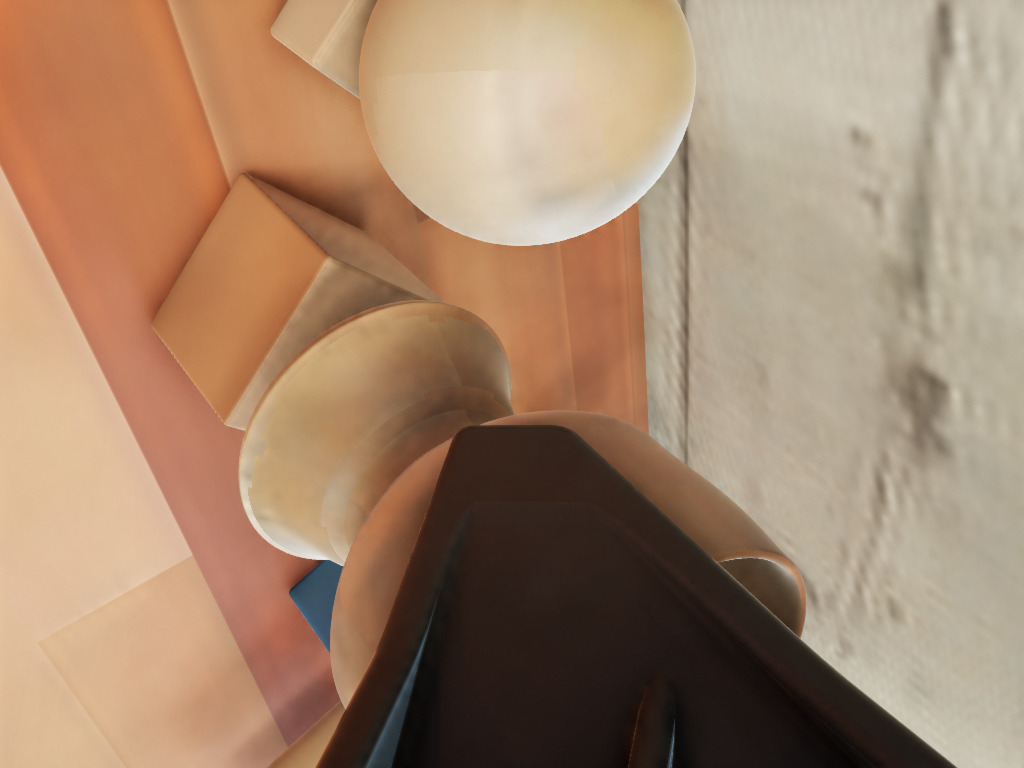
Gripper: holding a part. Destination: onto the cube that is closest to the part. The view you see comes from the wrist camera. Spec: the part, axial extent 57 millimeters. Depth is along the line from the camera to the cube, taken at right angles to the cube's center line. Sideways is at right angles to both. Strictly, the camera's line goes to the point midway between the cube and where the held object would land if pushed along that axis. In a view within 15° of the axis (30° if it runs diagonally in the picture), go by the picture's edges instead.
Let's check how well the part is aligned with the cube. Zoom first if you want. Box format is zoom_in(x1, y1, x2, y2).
zoom_in(10, 160, 590, 740)
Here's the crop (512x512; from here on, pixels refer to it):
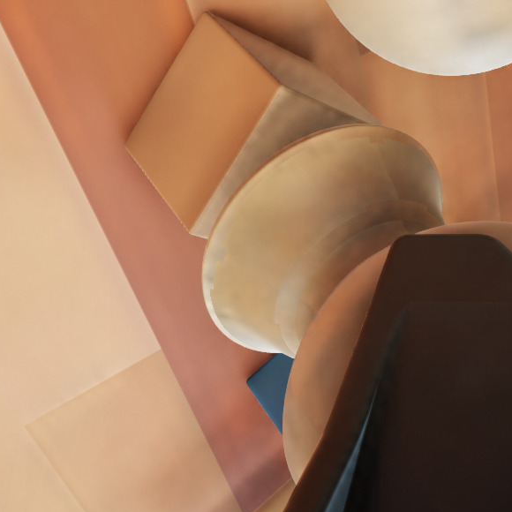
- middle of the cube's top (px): (297, 184)
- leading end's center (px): (323, 236)
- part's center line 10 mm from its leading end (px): (356, 274)
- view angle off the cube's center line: 44°
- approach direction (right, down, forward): [-0.57, -0.52, 0.64]
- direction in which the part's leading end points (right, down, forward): [-0.56, -0.53, 0.64]
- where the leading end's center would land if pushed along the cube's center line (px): (268, 176)
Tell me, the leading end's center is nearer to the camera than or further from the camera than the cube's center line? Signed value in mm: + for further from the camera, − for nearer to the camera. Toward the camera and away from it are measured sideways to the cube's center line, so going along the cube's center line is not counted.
-5.8
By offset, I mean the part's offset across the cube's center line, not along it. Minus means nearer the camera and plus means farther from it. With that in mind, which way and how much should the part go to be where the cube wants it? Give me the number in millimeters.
+5.8 mm
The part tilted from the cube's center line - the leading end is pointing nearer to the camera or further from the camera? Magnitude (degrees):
0°
